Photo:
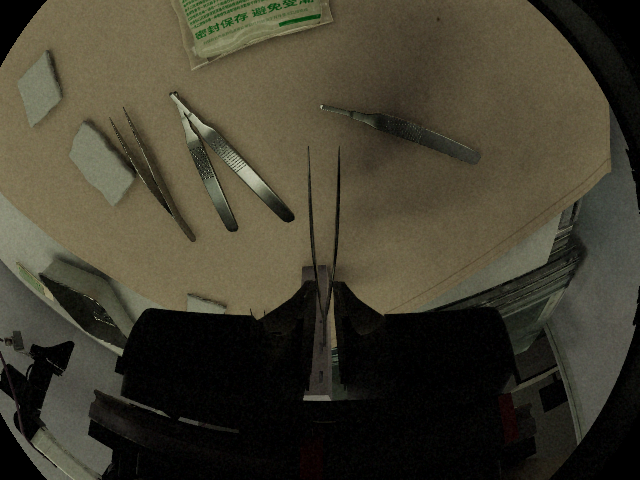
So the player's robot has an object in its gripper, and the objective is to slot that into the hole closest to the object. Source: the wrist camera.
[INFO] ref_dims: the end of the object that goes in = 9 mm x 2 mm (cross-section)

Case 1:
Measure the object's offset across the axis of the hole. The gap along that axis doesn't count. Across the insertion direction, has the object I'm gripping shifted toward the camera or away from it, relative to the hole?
It has shifted toward the camera.
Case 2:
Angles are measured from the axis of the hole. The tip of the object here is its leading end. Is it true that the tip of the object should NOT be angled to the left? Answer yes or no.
yes
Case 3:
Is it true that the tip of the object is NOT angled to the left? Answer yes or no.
no
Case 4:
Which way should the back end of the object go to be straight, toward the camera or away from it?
Toward the camera, by 8°.
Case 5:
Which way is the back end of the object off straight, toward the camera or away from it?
Away from the camera, by 8°.
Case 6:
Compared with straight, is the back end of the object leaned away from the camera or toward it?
Away from the camera
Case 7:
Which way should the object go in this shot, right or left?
It should go left.
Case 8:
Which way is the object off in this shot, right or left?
It's off to the right.
